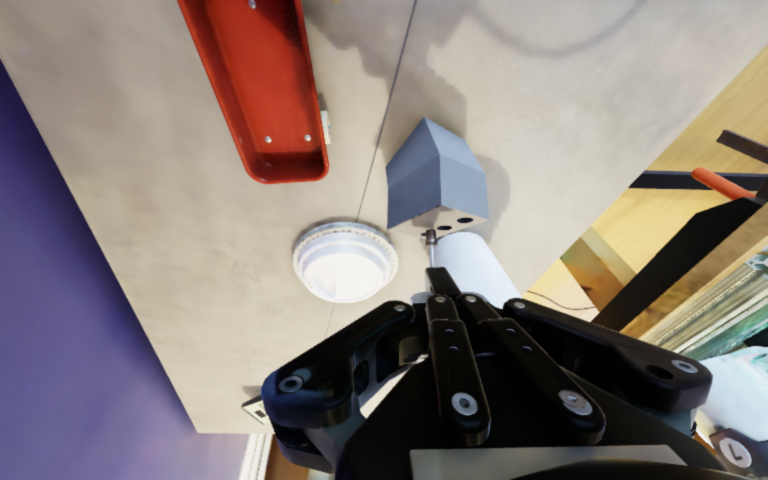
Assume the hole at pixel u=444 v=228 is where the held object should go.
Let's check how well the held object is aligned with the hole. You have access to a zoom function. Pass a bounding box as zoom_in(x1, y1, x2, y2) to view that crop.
zoom_in(390, 200, 490, 300)
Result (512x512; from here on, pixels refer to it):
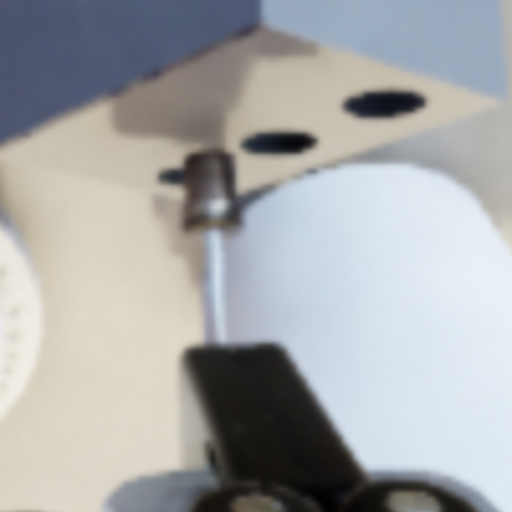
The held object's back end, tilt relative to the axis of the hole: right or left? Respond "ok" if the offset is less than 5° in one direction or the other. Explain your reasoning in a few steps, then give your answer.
Leading end at [208, 159]
20 mm back along its center line: [217, 315]
If it were straight, that would be at [212, 318]
The difference has a component of 5.8 px right
At about 8.48 px/mm, that's 5.8 / 8.48 = 0.7 mm
Its back end leans asin(0.7 / 20) = 2° that way, so its leading end points left
So: ok
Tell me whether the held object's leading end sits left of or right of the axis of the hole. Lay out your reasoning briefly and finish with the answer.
Leading end at [208, 159], hole at [278, 143]
Gap along the axis ≈ 3.1 mm
Pushed straight in, it lands at [208, 136]
Its miss has a component of 70.4 px left
Scale that way ≈ 8.14 px/mm
Offset = 70.4 / 8.14 = 8.6 mm
So: left
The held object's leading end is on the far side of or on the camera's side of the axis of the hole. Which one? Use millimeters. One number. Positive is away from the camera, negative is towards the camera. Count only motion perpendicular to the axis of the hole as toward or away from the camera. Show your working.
Leading end at [208, 159], hole at [278, 143]
Gap along the axis ≈ 3.1 mm
Pushed straight in, it lands at [208, 136]
Its miss has a component of 9.5 px towards the camera
Scale that way ≈ 2.61 px/mm
Offset = 9.5 / 2.61 = 3.6 mm
So: -3.6
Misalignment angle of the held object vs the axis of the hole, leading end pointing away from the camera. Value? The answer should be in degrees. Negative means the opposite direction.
3
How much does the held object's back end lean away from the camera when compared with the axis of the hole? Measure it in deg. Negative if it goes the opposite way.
-3
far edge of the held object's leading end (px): [209, 169]
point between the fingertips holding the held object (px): [226, 426]
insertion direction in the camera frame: [0.02, -0.96, 0.28]
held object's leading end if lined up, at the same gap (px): [279, 166]
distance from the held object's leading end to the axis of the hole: 9.4 mm
